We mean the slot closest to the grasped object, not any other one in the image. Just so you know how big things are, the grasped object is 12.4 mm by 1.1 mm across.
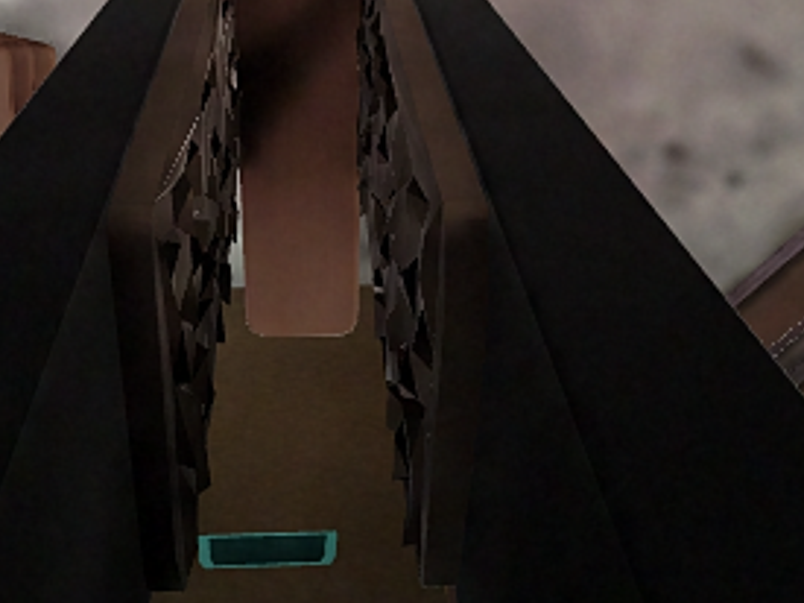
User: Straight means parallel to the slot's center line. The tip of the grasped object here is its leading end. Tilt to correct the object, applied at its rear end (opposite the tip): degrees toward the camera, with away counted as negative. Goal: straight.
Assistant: 4°
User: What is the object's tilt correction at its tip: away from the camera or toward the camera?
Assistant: The tip needs 4° away from the camera.
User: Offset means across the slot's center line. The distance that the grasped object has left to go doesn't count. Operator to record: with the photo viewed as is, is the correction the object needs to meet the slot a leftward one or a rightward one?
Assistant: Leftward
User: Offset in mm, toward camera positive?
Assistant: -2.2 mm
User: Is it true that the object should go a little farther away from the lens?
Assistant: No
